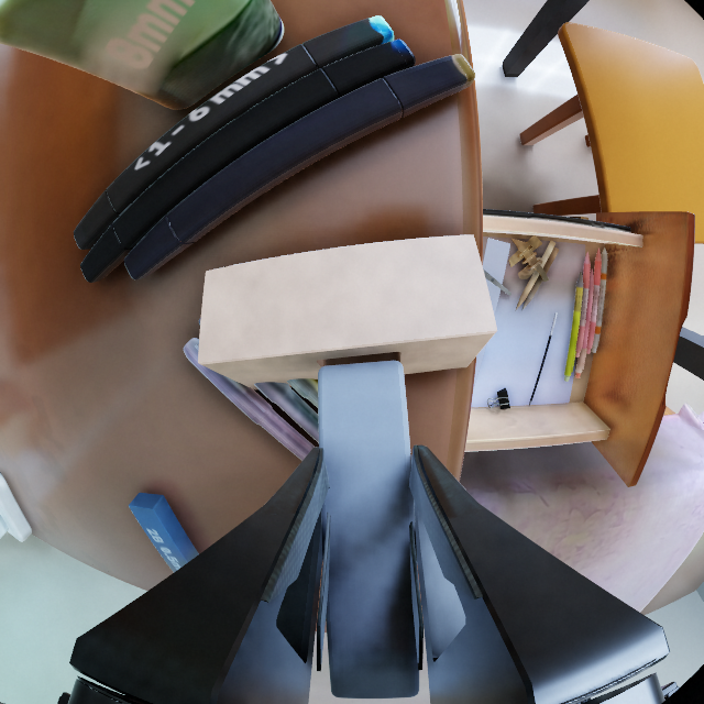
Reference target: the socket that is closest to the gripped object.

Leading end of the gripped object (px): (361, 369)
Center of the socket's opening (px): (360, 361)
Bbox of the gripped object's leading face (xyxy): [317, 358, 401, 378]
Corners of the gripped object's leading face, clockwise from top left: (317, 364), (401, 358), (400, 372), (326, 378)
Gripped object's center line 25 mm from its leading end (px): (365, 447)
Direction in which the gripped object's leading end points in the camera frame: [-0.04, -0.92, 0.38]
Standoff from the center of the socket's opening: 3.1 mm
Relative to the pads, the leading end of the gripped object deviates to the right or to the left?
Left
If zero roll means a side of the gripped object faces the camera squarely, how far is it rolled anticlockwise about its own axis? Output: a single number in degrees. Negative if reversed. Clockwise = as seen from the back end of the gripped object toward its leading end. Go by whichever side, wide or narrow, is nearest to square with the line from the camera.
4
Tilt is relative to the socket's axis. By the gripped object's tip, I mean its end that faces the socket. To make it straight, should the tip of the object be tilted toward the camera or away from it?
The tip should be tilted 6° toward the camera.
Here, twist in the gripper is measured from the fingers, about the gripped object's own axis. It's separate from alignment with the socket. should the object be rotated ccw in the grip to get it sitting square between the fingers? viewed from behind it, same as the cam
no
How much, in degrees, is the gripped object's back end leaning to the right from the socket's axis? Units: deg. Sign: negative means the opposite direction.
-2
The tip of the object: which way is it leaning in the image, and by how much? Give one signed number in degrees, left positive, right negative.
-2°
